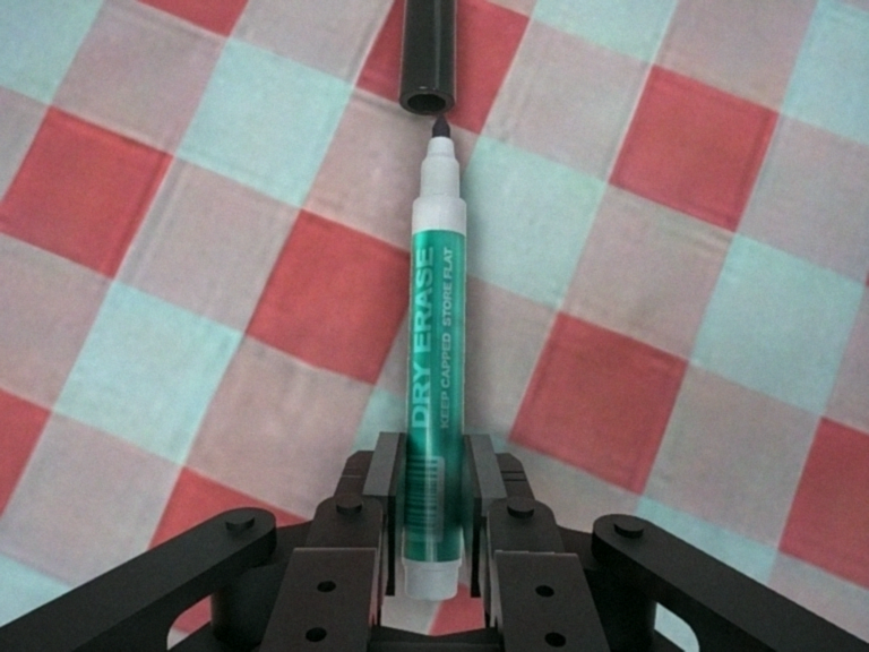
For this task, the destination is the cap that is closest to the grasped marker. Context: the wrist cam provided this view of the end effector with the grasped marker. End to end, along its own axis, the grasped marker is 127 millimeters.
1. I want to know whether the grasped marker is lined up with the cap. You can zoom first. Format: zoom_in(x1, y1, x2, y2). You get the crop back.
zoom_in(380, 60, 530, 210)
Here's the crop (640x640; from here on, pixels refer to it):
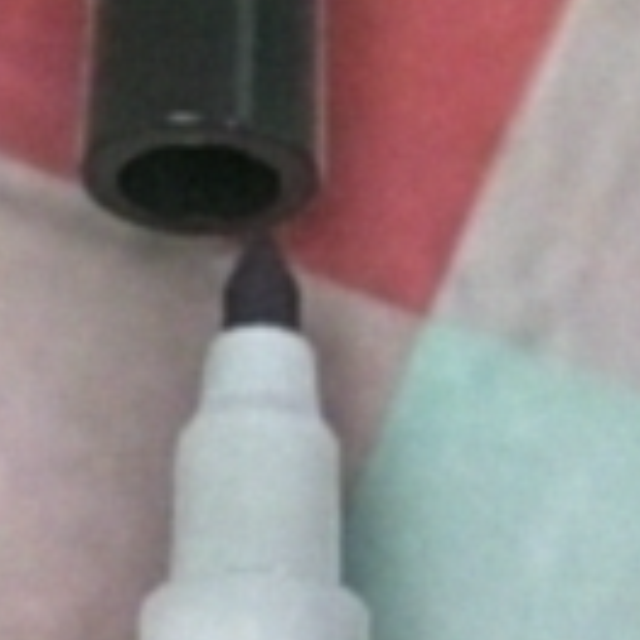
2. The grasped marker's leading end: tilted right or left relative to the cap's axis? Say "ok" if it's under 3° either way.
ok
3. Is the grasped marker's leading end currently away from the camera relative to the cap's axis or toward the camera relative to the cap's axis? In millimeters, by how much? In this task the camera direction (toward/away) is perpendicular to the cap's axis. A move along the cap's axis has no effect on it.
1.7 mm toward
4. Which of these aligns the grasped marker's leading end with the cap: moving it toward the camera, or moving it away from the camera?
Away
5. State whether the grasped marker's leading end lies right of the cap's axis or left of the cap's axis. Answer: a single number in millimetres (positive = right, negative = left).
4.3
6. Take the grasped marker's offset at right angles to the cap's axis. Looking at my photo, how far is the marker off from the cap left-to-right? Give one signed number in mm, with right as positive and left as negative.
+4.3 mm
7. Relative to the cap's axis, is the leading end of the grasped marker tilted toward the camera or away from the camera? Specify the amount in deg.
4° away
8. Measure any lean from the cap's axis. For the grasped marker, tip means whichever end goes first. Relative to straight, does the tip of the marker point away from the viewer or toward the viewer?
away
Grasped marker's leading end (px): x=262, y=235
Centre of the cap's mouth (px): x=199, y=184
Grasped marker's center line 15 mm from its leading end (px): x=258, y=446
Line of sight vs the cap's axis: 64°
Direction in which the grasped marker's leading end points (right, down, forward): [0.02, -0.99, 0.17]
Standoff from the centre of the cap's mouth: 4.2 mm
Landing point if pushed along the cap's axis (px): x=265, y=174
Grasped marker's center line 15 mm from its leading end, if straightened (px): x=254, y=453
